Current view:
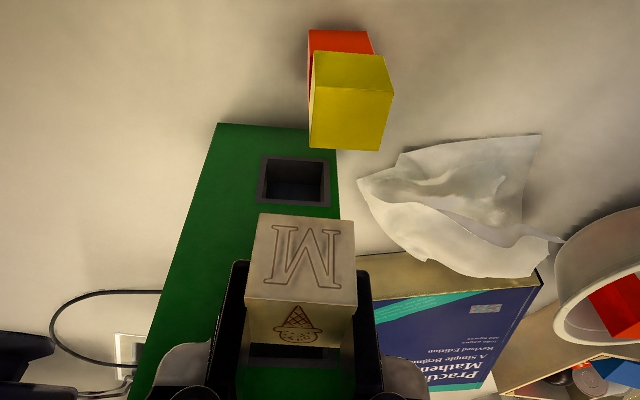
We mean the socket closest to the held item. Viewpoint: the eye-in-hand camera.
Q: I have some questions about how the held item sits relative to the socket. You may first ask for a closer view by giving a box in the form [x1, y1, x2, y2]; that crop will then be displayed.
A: [220, 190, 420, 390]
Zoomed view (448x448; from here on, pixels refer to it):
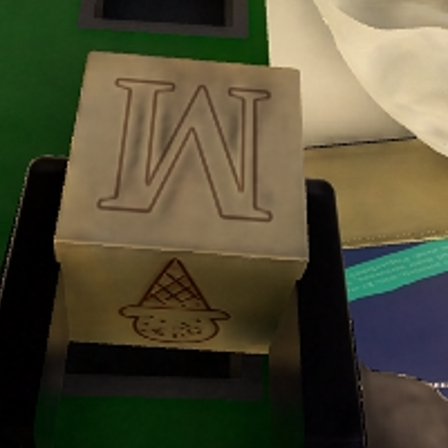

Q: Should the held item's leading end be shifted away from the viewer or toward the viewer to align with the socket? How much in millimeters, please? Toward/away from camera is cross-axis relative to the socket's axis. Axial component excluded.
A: Away, 1 mm

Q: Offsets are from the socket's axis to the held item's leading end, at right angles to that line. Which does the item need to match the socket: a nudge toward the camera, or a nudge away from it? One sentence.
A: It needs a nudge away from the camera.

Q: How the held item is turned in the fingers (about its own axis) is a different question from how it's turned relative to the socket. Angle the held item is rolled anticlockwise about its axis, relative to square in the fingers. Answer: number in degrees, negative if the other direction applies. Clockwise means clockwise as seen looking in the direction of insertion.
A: 0

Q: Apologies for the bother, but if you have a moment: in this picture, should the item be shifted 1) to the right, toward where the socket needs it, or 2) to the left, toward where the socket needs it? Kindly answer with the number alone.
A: 2

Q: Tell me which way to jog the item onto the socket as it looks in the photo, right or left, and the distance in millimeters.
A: Left, 4 millimeters

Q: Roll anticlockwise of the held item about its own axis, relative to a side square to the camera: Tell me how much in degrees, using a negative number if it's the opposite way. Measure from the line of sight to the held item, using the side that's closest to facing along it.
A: +3

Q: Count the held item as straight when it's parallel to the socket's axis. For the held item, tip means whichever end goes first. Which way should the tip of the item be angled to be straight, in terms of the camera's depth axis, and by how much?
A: Toward the camera, 2°

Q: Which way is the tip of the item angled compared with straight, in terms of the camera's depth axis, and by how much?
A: Away from the camera, 2°

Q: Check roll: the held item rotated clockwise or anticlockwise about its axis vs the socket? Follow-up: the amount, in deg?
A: Clockwise, 2°

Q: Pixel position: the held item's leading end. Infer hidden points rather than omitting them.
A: (175, 253)

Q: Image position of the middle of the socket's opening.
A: (148, 283)

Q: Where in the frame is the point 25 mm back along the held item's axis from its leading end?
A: (186, 164)

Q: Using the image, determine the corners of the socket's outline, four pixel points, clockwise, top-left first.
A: (67, 200), (238, 208), (242, 378), (42, 373)

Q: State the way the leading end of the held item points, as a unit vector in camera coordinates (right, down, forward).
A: [-0.10, 0.67, 0.73]

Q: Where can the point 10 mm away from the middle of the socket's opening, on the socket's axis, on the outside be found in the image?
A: (150, 254)

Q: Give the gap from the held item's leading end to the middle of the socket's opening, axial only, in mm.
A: 13 mm

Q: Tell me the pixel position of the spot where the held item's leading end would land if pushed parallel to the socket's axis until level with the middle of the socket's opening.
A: (170, 292)

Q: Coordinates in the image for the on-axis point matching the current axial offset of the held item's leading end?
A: (151, 243)
